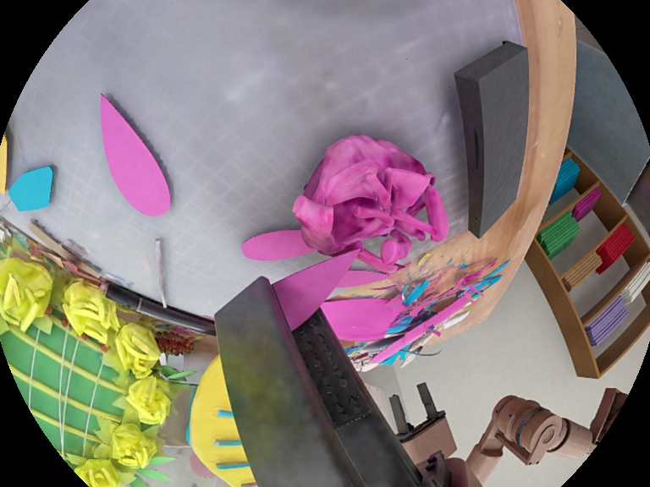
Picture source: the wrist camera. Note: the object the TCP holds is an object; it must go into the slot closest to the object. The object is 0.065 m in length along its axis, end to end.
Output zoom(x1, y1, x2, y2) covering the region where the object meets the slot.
zoom(250, 0, 610, 360)
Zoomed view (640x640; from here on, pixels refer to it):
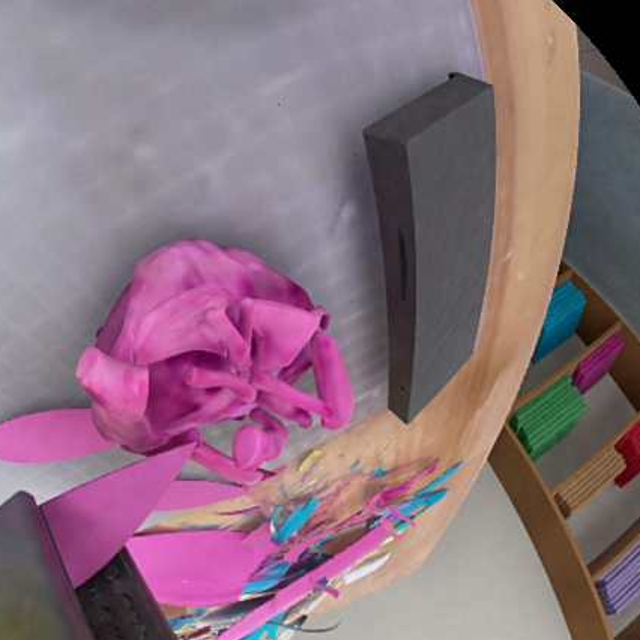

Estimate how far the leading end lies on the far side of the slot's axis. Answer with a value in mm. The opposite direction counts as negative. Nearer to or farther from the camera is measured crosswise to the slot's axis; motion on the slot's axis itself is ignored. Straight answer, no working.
-5

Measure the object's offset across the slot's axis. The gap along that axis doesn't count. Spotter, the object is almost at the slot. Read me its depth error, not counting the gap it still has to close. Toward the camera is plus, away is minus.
+5 mm

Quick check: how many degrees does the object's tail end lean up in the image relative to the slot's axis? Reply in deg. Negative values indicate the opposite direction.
+0.6

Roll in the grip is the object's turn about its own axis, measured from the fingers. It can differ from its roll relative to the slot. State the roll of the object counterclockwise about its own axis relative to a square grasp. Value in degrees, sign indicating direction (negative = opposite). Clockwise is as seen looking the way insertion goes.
+13.9

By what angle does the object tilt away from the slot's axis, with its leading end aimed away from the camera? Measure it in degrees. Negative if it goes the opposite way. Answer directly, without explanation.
-1.0
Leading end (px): [197, 440]
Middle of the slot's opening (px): [403, 265]
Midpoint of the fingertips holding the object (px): [39, 555]
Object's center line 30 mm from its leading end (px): [83, 529]
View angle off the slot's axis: 53.4°
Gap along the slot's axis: 65 mm
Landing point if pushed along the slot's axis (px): [411, 256]
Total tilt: 1.2°
